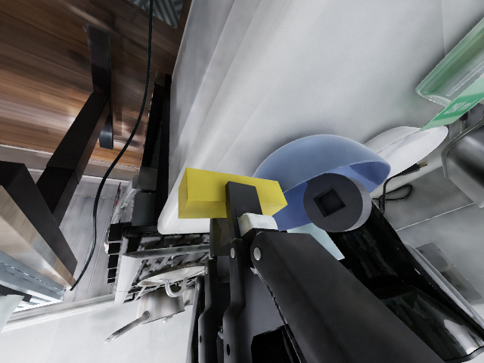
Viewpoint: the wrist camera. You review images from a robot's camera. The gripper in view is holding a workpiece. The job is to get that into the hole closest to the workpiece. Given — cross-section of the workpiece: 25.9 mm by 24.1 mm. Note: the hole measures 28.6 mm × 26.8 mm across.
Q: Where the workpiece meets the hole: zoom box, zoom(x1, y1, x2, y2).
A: zoom(140, 93, 410, 363)
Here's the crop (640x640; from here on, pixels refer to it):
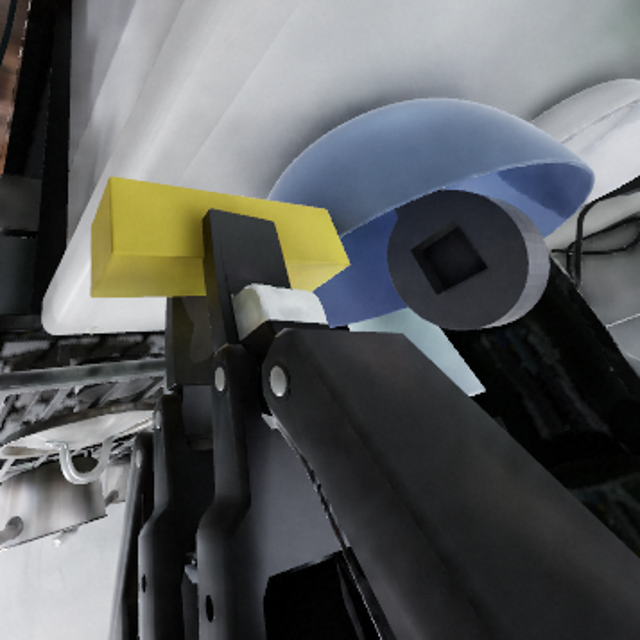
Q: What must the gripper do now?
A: Shift the workpiece 3.7 mm toward the viewer. Then push it straight in.
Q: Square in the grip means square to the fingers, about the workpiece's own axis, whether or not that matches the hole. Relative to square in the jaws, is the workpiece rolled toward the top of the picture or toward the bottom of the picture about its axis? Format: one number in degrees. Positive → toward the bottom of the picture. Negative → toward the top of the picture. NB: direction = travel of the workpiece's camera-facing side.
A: 2
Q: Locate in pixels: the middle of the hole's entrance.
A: (445, 258)
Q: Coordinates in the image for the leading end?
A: (316, 252)
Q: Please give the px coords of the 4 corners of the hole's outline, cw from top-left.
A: (410, 249), (454, 219), (488, 267), (436, 295)
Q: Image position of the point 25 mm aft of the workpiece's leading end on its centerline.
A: (264, 249)
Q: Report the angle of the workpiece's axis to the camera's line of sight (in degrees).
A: 47 degrees
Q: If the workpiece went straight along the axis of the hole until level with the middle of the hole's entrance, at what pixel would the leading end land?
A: (438, 258)
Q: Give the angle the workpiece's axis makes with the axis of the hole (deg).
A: 1 degree
